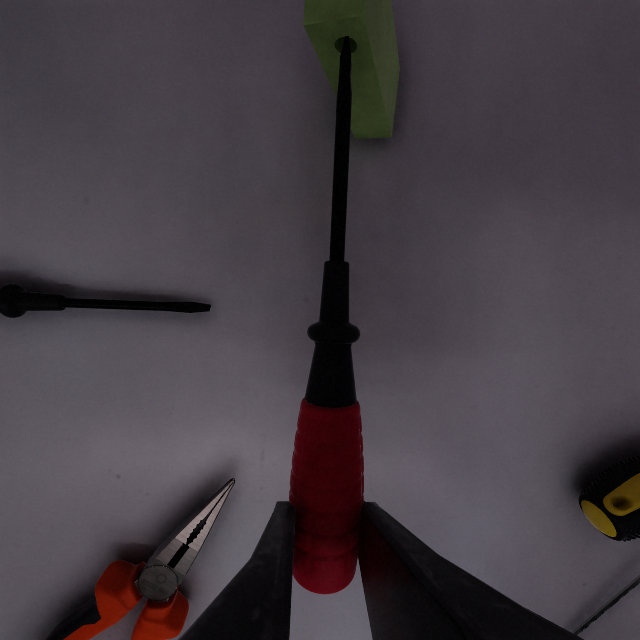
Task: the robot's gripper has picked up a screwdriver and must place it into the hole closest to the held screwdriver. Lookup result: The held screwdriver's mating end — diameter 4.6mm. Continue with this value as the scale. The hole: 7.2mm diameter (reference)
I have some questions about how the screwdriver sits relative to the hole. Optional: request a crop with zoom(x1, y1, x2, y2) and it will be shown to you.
zoom(240, 0, 430, 190)
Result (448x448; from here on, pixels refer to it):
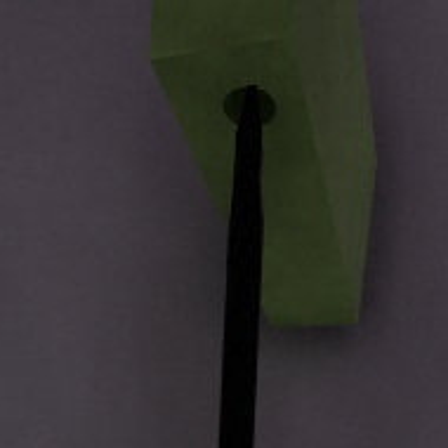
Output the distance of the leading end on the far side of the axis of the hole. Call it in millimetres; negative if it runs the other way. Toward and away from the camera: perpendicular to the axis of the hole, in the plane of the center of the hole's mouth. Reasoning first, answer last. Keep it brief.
Leading end at (252, 88), hole at (249, 108)
Gap along the axis ≈ 2.5 mm
Pushed straight in, it lands at (254, 66)
Its miss has a component of 41.3 px to the near side
Scale that way ≈ 6.03 px/mm
Offset = 41.3 / 6.03 = 6.8 mm
Final answer: -6.8
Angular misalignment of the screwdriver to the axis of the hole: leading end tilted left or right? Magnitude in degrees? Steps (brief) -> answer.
Leading end at (252, 88)
30 mm back along its center line: (241, 334)
If it were straight, that would be at (226, 336)
The difference has a component of 14.4 px right
At about 7.83 px/mm, that's 14.4 / 7.83 = 1.8 mm
Its back end leans asin(1.8 / 30) = 3° that way, so its leading end points left
Final answer: left, 3°
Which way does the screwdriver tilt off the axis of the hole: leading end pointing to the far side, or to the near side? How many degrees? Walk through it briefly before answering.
Leading end at (252, 88)
30 mm back along its center line: (241, 334)
If it were straight, that would be at (226, 336)
The difference has a component of 3.4 px to the near side
At about 3.6 px/mm, that's 3.4 / 3.6 = 0.9 mm
Its back end leans asin(0.9 / 30) = 2° that way, so its leading end points to the far side
Final answer: far side, 2°
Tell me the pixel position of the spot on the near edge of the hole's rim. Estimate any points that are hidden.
(251, 87)
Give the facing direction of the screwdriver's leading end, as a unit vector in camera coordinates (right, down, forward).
[0.04, -1.00, -0.05]
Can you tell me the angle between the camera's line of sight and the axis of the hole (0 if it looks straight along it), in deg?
55°
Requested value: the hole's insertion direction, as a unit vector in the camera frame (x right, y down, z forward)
[0.10, -0.99, -0.08]
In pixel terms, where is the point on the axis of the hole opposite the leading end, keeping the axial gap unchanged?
(247, 127)
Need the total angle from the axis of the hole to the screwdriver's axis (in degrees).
4°
